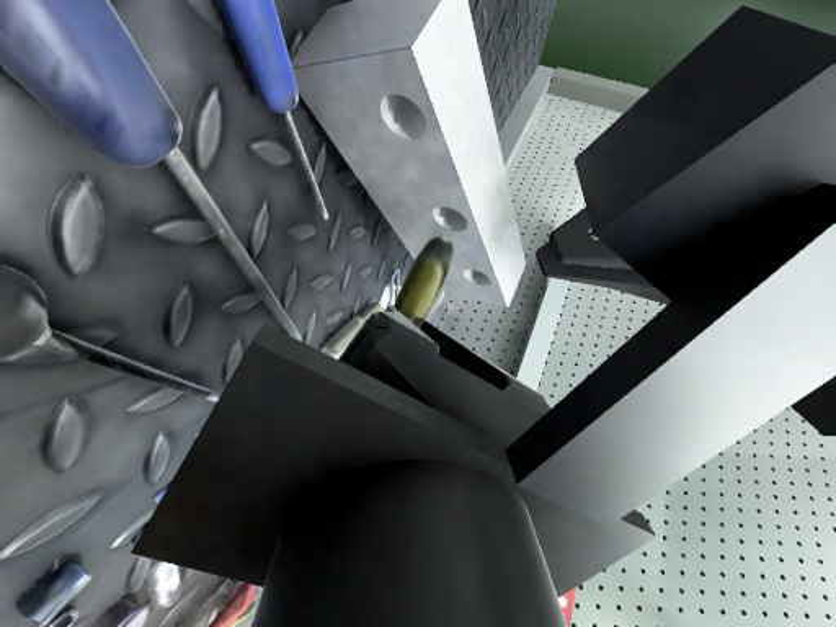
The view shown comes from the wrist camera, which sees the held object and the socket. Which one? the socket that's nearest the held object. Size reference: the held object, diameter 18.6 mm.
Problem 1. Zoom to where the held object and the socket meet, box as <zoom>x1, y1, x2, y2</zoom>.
<zoom>370, 200, 540, 370</zoom>
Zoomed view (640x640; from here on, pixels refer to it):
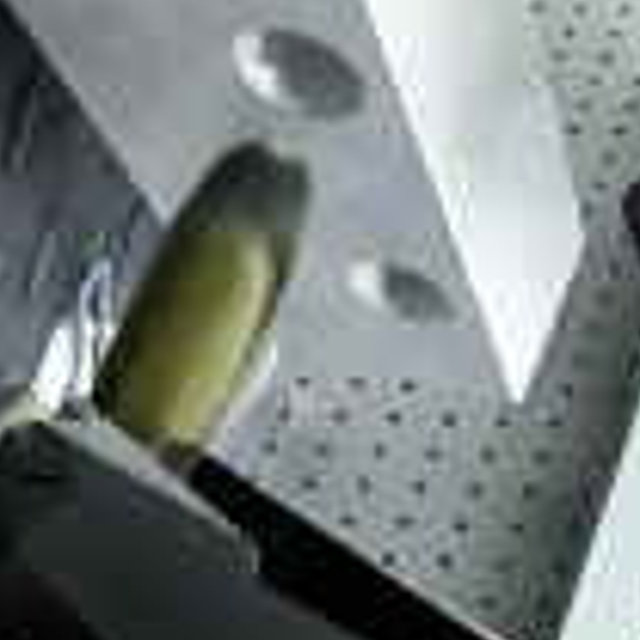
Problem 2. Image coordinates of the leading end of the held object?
x=275, y=157
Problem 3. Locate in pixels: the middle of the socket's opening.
x=299, y=75
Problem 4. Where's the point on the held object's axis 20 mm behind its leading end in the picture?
x=218, y=274
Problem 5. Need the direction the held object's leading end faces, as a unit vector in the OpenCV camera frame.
[0.41, -0.87, 0.29]
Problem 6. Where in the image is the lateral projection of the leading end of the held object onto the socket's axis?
x=271, y=132
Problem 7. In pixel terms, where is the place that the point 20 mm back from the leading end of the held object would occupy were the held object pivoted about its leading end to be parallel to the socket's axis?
x=216, y=275
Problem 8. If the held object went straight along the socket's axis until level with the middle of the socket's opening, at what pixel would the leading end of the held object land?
x=302, y=102
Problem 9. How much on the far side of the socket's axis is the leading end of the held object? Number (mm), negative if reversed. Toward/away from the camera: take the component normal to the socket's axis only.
6
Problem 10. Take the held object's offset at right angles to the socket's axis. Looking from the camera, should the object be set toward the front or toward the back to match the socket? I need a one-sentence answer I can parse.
It should be set toward the front.
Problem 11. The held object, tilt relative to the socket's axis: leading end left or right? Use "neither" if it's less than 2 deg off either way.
neither
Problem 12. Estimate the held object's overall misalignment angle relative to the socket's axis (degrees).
2
